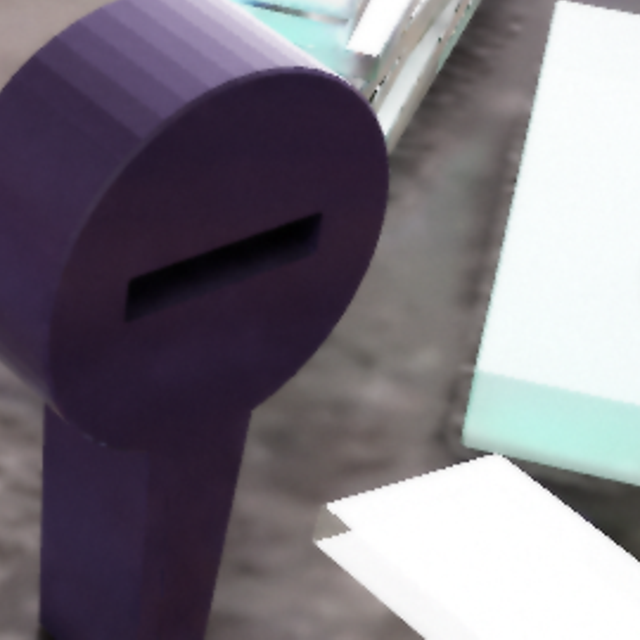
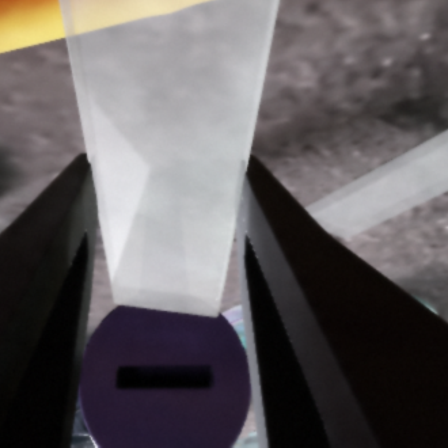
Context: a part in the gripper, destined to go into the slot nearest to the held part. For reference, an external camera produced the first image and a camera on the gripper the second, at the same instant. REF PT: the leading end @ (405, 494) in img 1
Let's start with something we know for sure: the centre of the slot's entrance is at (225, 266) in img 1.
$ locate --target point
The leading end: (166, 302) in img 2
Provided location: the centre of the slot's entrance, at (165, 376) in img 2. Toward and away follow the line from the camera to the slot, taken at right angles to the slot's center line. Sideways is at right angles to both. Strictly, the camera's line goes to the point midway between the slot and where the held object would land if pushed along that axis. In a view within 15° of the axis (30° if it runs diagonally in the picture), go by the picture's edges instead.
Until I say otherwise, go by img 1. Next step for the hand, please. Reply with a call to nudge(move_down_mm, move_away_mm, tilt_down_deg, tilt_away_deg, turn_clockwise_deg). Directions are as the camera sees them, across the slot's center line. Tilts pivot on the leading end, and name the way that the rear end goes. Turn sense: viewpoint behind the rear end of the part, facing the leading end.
nudge(-7.2, -6.6, 0, 0, -8)
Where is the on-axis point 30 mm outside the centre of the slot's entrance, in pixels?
(395, 402)
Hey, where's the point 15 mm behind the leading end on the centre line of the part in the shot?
(499, 571)
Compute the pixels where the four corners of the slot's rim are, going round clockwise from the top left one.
(128, 279), (322, 210), (316, 253), (123, 323)
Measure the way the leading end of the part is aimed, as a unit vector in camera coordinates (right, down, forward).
[-0.59, -0.44, 0.67]
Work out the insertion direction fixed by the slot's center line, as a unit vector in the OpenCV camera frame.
[-0.59, -0.45, 0.67]
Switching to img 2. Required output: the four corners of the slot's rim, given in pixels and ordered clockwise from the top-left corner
(116, 366), (212, 364), (214, 387), (115, 388)
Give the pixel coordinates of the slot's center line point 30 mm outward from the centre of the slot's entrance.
(165, 345)
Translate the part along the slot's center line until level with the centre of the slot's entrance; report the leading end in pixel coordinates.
(166, 342)
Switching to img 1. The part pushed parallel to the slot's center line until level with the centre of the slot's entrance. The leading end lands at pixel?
(213, 334)
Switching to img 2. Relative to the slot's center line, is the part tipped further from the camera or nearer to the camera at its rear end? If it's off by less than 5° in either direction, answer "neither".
neither
